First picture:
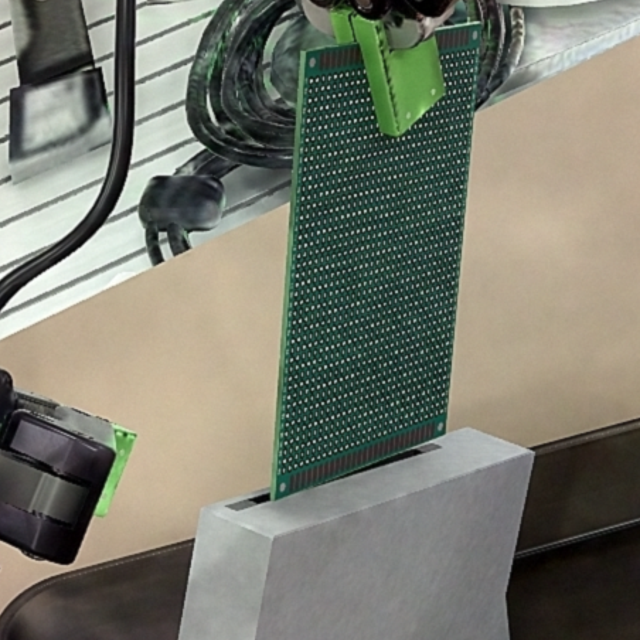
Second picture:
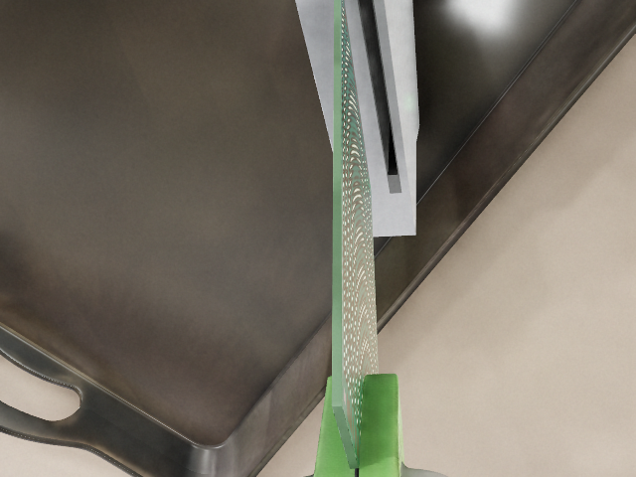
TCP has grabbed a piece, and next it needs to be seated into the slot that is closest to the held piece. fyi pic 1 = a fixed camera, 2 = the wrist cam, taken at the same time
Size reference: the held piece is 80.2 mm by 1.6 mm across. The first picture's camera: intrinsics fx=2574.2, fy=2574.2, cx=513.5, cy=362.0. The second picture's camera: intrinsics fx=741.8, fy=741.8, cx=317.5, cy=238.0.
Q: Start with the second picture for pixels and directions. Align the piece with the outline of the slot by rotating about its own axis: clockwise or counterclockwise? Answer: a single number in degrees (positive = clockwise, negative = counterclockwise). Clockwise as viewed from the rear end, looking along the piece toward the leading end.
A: -2
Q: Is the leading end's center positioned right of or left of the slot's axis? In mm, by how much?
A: left, 6.7 mm
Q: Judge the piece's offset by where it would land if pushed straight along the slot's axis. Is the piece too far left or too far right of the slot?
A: left
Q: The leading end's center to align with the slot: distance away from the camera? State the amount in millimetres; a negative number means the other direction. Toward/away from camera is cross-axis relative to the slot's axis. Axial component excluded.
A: -0.4
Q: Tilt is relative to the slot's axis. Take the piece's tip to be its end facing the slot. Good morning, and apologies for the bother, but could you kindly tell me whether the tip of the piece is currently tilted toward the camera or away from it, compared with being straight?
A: Away
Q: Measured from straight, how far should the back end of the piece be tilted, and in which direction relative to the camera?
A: 5°, away from the camera
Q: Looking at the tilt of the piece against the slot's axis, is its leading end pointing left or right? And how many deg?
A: left, 4 deg
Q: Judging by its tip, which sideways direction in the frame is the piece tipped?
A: Left
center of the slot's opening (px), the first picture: (340, 474)
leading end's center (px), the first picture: (361, 466)
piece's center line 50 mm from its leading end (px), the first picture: (375, 292)
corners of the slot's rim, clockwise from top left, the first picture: (247, 499), (414, 448), (424, 452), (258, 503)
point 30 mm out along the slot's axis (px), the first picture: (359, 373)
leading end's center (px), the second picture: (355, 96)
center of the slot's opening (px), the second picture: (378, 84)
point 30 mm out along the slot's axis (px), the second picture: (375, 161)
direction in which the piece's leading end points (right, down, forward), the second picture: [0.02, -0.76, 0.64]
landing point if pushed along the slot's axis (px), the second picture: (356, 84)
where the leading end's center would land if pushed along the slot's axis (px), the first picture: (358, 483)
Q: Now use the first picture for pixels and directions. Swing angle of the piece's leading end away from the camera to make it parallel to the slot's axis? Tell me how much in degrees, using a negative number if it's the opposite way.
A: -1
